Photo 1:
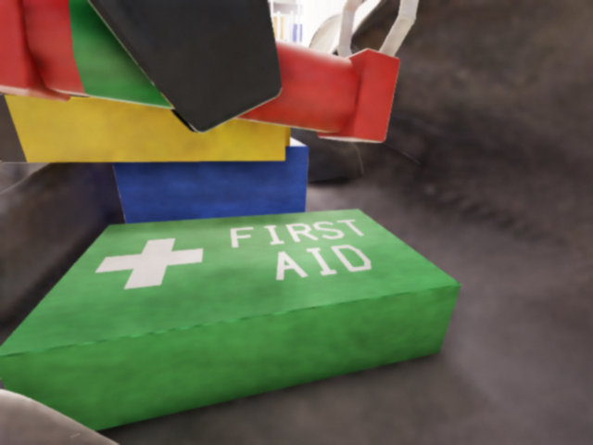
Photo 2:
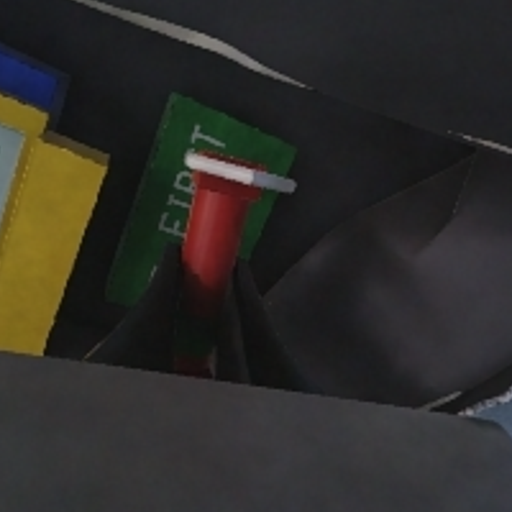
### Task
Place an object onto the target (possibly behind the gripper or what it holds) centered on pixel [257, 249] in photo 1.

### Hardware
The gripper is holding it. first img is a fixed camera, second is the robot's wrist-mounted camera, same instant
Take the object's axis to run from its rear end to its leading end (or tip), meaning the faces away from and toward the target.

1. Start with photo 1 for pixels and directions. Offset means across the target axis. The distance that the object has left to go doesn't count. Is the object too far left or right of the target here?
left
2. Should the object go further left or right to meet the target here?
right
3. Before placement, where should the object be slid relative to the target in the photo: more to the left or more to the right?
It should be slid more to the right.
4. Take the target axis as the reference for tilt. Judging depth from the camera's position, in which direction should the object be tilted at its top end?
Toward the camera's position
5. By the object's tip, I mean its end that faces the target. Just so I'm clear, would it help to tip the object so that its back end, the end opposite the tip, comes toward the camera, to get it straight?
Yes
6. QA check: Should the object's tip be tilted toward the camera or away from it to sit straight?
The tip should be tilted 6° away from the camera.
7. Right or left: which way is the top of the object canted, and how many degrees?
Right, 6 degrees
